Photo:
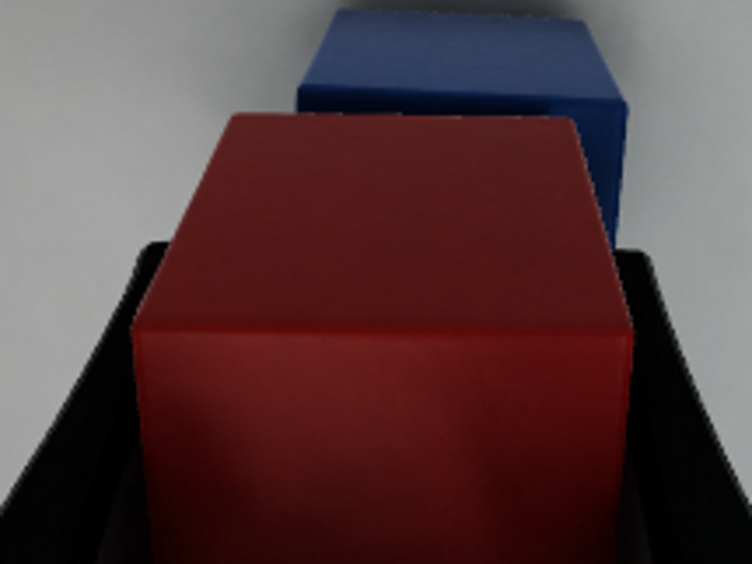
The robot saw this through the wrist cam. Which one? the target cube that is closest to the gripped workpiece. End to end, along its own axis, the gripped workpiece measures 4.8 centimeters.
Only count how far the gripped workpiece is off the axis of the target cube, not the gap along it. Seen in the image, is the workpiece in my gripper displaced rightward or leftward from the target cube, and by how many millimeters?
Leftward, 8 mm

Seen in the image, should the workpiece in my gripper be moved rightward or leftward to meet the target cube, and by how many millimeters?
Rightward, 8 mm

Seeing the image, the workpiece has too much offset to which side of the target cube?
The left

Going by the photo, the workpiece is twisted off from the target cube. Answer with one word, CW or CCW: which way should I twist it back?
CW

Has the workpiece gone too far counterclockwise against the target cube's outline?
Yes

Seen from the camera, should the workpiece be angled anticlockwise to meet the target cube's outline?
No

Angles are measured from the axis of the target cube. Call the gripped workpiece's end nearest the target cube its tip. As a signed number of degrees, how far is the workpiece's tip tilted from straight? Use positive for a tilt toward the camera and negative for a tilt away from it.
+5°

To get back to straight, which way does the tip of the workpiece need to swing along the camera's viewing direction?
Away from the camera

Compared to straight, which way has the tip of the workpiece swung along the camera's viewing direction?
Toward the camera
